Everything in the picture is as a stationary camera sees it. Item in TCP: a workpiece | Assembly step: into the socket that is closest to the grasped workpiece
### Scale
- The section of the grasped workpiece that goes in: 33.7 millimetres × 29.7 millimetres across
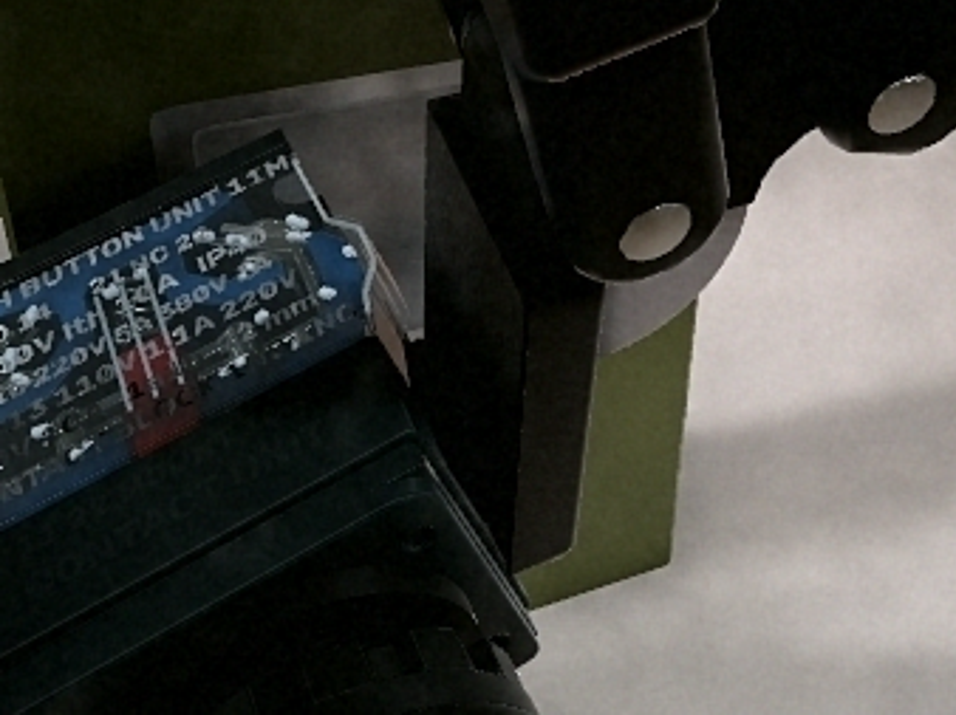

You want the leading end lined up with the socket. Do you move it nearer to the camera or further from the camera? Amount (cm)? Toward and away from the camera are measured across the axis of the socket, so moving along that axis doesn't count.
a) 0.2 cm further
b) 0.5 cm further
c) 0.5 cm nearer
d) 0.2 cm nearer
a
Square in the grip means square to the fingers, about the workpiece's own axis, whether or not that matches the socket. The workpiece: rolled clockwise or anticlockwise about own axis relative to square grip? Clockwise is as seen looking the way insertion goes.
anticlockwise
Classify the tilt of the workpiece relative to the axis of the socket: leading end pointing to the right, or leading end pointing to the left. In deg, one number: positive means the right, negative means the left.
-5
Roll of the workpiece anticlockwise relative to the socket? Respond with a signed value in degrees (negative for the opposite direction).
+19
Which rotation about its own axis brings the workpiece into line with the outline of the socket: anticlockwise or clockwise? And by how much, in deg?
19 degrees clockwise
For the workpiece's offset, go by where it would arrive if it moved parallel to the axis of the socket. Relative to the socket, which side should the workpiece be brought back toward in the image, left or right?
Right
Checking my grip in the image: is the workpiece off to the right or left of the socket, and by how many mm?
Left, 21 mm
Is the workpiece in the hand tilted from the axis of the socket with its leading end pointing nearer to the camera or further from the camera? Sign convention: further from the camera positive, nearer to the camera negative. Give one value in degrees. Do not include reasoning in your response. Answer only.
-2
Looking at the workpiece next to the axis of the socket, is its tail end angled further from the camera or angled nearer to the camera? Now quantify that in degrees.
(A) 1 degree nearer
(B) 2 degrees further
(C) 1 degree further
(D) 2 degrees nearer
B
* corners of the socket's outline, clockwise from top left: (190, 128), (584, 62), (574, 293), (223, 374)
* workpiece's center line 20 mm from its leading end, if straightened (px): (206, 485)
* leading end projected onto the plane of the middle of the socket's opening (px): (164, 273)
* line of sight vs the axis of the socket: 44 degrees
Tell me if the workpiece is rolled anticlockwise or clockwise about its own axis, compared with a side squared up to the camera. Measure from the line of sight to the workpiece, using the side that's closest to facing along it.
anticlockwise
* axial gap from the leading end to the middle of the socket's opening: 0.5 cm
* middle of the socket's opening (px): (402, 219)
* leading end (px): (172, 314)
